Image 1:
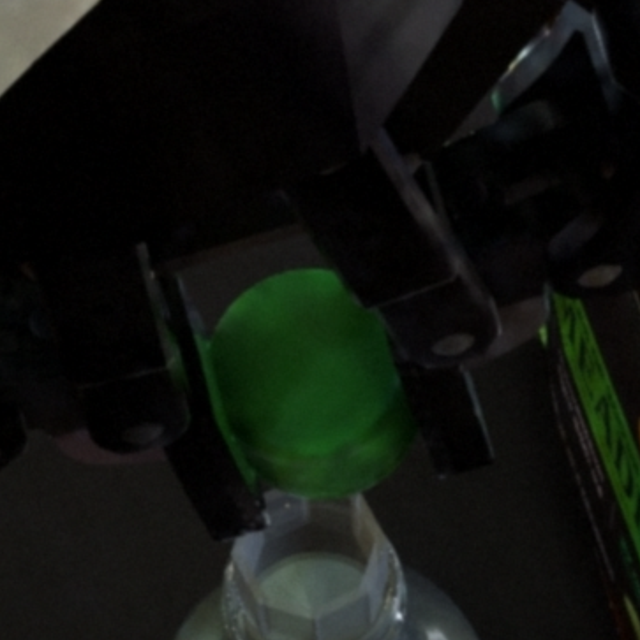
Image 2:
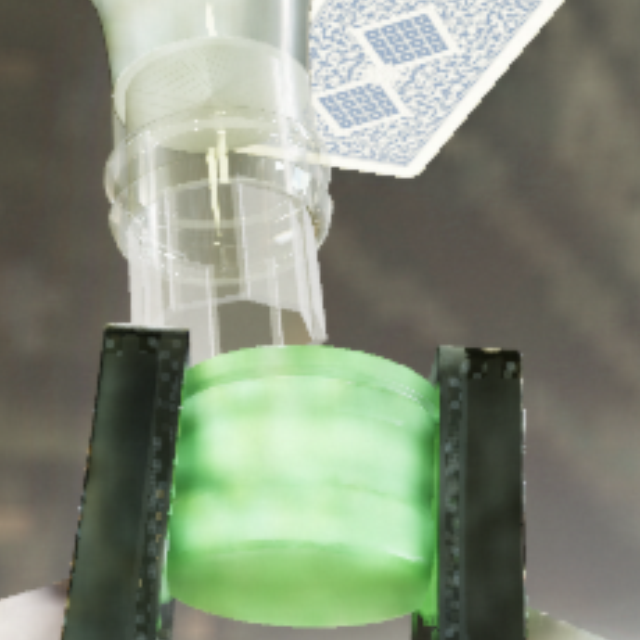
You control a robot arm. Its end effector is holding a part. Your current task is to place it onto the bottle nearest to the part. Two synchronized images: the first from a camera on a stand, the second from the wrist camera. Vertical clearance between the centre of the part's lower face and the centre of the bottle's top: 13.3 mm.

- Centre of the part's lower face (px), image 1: (326,409)
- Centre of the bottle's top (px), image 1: (309,546)
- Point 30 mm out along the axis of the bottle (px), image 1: (299,458)
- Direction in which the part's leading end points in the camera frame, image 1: [0.16, 0.35, 0.92]
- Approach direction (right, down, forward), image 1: [0.03, 0.39, 0.92]
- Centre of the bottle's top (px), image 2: (230,339)
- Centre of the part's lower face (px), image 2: (305,403)
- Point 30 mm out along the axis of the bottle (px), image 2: (252,626)
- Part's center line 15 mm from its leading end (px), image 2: (299,562)
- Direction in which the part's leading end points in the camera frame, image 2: [0.04, -0.87, 0.50]
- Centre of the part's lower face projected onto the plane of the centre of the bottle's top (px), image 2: (293,276)
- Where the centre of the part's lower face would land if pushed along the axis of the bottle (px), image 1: (330,449)

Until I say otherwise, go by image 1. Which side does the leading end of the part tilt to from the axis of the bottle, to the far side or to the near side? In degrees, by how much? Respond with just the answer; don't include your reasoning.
Far side, 1°

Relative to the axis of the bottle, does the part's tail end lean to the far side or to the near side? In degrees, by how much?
Near side, 1°

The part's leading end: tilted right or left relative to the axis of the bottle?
Right

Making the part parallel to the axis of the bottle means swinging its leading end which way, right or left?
Left

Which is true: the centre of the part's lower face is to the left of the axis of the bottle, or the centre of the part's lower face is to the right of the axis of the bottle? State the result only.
Right

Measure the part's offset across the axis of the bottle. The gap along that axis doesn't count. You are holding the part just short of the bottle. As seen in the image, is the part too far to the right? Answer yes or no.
Yes

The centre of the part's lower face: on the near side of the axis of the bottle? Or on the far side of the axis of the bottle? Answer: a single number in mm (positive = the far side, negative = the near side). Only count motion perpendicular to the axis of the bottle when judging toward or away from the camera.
13.5

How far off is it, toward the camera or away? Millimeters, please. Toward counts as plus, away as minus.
-13.5 mm
